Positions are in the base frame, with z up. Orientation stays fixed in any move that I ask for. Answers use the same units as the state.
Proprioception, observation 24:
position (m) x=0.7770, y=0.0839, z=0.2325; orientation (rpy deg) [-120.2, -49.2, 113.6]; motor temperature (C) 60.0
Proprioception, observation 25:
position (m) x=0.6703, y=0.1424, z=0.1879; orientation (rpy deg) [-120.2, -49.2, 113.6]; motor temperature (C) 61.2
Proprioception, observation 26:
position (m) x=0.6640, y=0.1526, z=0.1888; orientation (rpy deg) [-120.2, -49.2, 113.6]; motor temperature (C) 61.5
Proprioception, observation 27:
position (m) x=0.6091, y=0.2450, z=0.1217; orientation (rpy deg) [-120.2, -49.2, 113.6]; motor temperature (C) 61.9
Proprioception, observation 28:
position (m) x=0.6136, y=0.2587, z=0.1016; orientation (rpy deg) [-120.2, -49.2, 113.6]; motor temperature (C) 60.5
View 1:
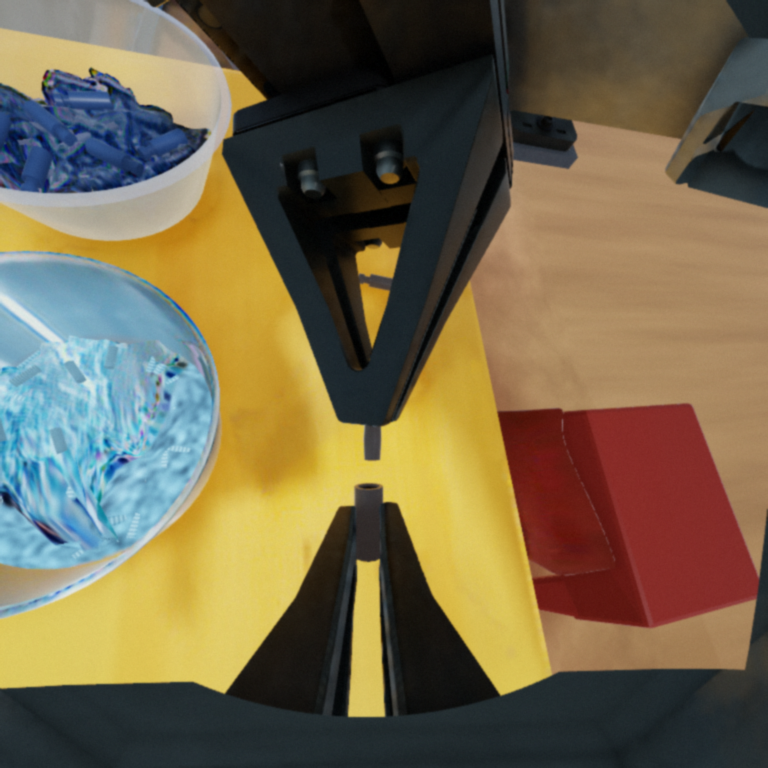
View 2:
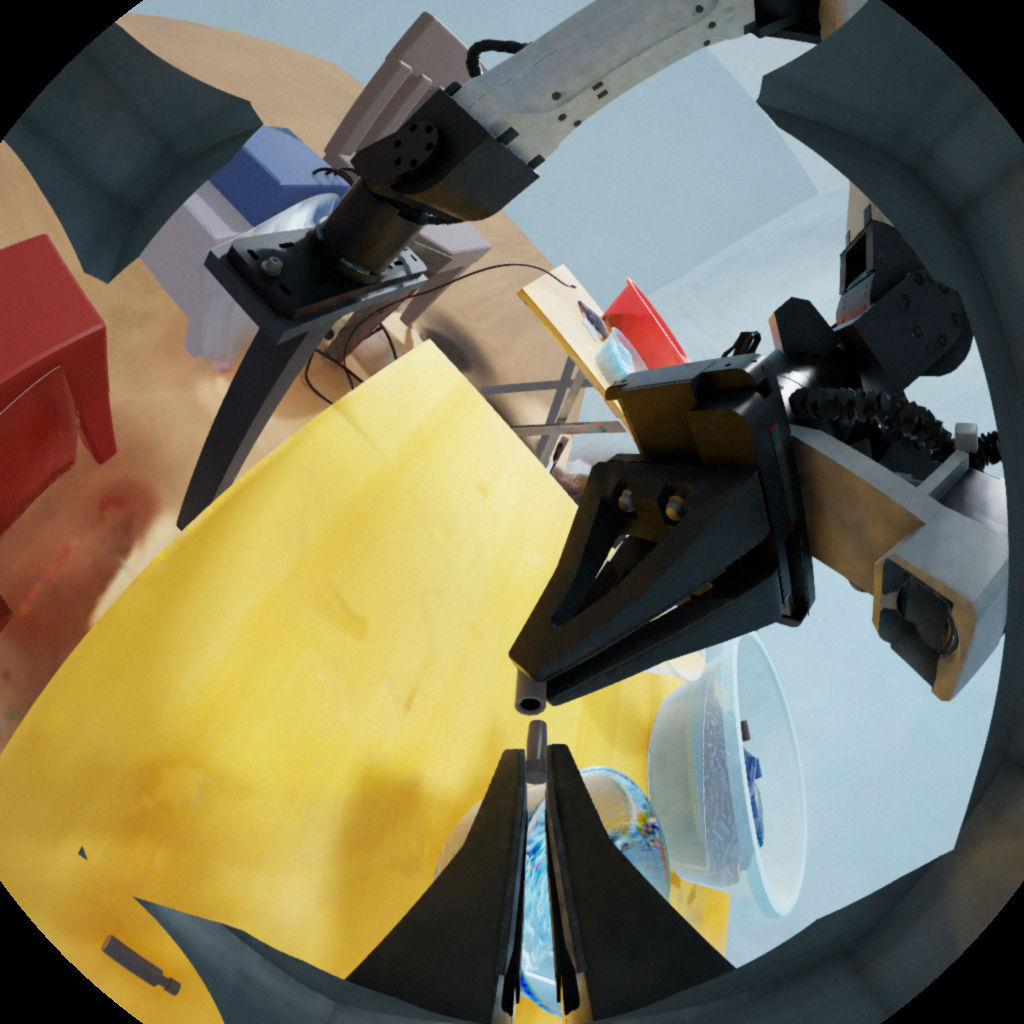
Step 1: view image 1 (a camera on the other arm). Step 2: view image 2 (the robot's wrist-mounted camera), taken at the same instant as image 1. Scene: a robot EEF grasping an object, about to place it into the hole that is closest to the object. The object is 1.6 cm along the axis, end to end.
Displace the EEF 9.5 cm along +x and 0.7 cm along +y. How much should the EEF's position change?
x=0.0950, y=0.0070, z=0.0000
